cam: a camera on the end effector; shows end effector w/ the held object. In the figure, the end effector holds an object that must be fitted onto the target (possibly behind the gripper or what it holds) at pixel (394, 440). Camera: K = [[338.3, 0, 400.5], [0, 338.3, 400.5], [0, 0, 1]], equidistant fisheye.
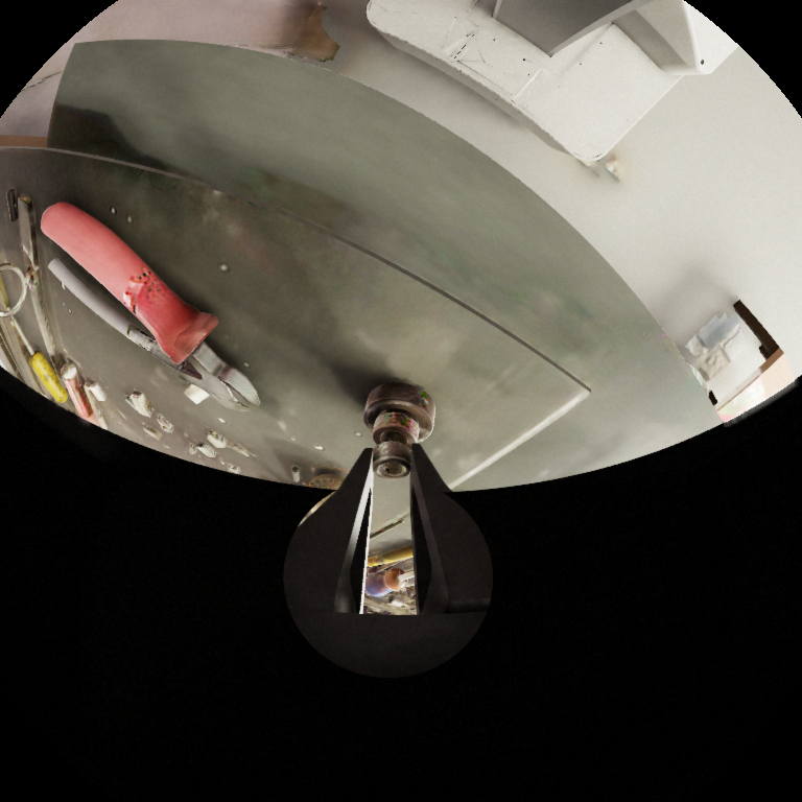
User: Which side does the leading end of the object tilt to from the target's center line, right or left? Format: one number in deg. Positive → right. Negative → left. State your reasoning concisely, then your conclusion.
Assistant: Leading end at (391, 451)
10 mm back along its center line: (391, 472)
If it were straight, that would be at (387, 473)
The difference has a component of 4.0 px right
At about 2.58 px/mm, that's 4.0 / 2.58 = 1.6 mm
Its rear end leans asin(1.6 / 10) = 9° that way, so its leading end points left
=> -9
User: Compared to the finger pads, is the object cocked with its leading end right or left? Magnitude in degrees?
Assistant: 0°
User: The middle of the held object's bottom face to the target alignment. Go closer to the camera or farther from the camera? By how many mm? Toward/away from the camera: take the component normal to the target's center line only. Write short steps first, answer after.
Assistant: Leading end at (391, 451), target at (394, 440)
Gap along the axis ≈ 4.2 mm
Pushed straight on, it lands at (393, 443)
Its miss has a component of 2.7 px farther from the camera
Scale that way ≈ 1.37 px/mm
Offset = 2.7 / 1.37 = 2.0 mm
=> closer, 2.0 mm
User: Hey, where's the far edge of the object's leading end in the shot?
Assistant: (389, 462)
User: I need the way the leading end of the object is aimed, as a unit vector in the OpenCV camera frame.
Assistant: [0.00, -0.72, 0.70]
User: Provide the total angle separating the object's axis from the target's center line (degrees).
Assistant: 10°
